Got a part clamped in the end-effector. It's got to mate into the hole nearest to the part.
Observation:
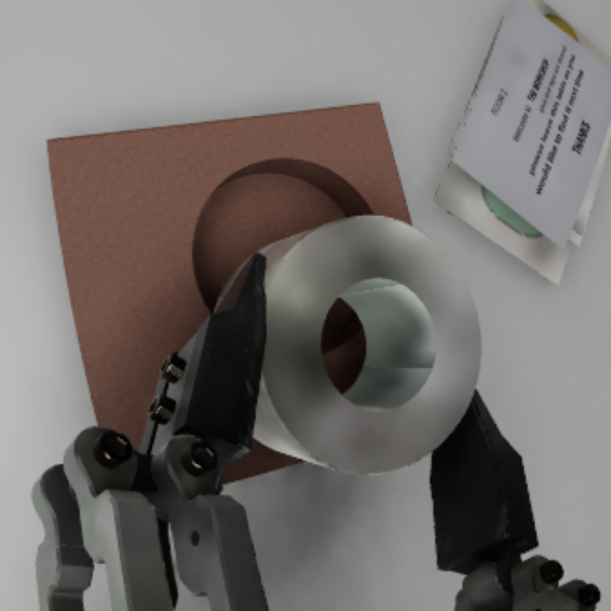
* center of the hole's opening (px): [293, 256]
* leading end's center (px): [316, 346]
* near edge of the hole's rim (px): [194, 274]
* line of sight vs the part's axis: 28°
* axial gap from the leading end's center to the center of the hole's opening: 24.2 mm
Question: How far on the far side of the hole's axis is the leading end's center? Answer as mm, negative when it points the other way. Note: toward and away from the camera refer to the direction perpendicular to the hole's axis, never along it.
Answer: -8.4
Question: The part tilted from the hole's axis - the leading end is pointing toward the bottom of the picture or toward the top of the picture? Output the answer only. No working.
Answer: up
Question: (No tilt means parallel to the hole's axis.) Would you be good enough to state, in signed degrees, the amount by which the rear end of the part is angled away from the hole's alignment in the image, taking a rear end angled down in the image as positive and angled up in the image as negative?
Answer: +2°
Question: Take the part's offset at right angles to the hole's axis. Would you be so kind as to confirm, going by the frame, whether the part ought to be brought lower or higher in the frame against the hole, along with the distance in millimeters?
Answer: Higher, 27.8 mm
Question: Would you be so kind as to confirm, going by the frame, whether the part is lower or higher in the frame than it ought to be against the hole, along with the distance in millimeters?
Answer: Lower, 27.8 mm
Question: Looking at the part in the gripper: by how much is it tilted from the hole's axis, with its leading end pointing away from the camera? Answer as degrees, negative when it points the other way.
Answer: -7
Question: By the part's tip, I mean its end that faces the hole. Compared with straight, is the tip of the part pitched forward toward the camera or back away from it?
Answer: The tip is pitched forward toward the camera.
